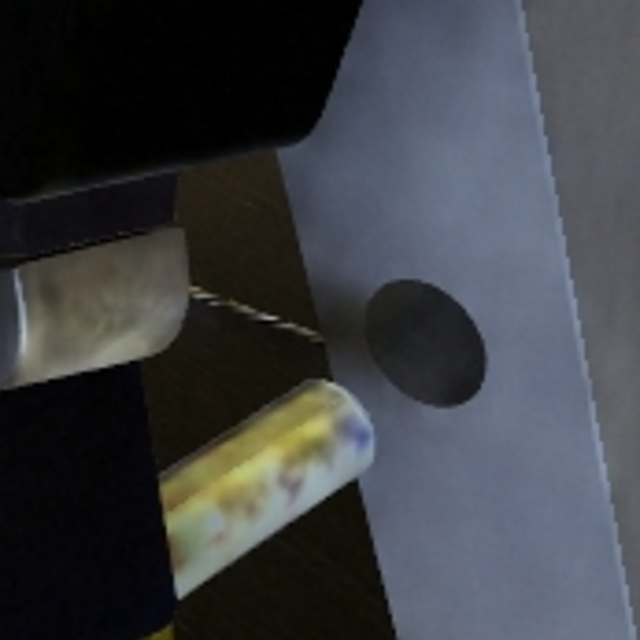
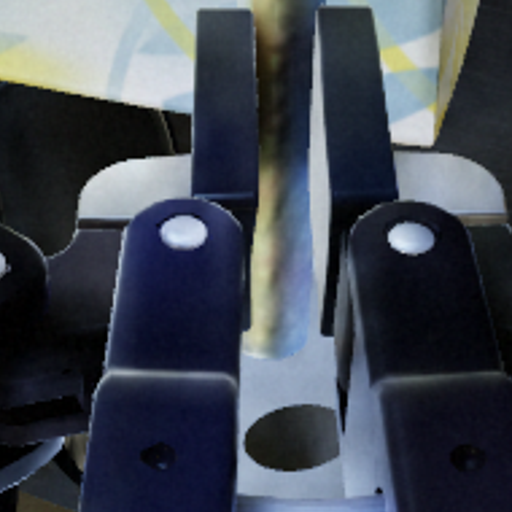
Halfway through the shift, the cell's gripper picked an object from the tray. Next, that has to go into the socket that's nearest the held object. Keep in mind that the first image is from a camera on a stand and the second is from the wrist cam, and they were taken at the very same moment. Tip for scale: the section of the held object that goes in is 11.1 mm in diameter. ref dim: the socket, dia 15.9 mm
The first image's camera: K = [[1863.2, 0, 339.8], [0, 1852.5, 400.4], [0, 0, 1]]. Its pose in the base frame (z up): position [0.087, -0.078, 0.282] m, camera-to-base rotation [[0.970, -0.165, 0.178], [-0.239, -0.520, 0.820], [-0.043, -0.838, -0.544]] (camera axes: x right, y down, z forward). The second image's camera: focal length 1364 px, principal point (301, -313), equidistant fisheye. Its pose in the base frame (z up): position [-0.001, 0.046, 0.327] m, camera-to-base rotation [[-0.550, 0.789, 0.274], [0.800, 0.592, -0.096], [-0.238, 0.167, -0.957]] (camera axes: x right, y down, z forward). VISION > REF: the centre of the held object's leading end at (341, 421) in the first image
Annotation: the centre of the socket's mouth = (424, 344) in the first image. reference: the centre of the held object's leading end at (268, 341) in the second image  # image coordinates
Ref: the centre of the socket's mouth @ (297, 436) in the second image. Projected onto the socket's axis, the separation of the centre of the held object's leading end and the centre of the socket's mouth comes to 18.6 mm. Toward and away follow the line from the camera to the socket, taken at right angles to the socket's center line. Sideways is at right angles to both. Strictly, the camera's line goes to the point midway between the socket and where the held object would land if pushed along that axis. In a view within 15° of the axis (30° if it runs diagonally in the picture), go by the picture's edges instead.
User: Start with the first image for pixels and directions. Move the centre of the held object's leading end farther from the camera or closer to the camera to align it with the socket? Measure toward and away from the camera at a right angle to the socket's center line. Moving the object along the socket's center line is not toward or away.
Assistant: Farther
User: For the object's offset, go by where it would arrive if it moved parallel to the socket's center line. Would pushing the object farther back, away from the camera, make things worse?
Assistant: No
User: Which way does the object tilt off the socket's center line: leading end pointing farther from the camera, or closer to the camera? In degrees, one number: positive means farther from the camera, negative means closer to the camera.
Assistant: -8.0
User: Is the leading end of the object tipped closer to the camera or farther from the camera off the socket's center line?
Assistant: Closer
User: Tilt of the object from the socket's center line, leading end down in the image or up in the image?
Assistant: Down
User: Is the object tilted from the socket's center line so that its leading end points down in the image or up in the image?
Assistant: Down
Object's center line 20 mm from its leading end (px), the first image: (200, 515)
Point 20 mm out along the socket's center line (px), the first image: (322, 430)
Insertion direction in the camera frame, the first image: [0.56, -0.47, 0.68]
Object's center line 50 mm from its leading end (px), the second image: (281, 19)
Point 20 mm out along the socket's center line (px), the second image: (278, 330)
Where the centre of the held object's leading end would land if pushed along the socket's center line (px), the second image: (286, 439)
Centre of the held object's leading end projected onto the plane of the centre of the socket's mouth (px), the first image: (435, 341)
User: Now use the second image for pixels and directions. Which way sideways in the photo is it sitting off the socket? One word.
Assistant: left
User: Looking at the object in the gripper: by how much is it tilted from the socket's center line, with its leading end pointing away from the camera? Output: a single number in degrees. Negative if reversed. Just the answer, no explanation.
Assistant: 1.2
